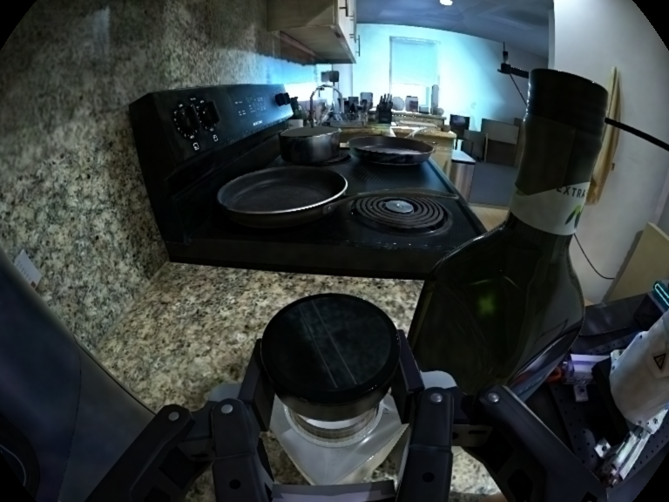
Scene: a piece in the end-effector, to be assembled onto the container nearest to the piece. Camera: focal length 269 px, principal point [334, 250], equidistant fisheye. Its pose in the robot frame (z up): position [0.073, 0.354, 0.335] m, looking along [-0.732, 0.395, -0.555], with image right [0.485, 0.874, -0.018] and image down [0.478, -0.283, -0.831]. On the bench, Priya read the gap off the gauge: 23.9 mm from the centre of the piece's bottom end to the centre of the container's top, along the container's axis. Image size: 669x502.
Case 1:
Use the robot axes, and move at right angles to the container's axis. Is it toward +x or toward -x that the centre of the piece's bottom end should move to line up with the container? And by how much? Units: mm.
0.7 mm -x
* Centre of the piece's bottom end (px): [331, 365]
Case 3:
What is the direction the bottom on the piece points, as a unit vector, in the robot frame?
[0.01, -0.01, -1.00]
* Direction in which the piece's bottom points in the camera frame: [0.01, 0.84, 0.54]
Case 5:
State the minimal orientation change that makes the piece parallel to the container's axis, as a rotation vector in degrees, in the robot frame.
[1, 1, 0]
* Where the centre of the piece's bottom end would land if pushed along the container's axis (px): [332, 389]
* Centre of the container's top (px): [332, 387]
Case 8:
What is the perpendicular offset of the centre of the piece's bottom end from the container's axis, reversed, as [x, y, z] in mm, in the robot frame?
[-0.7, 0.6, 0.0]
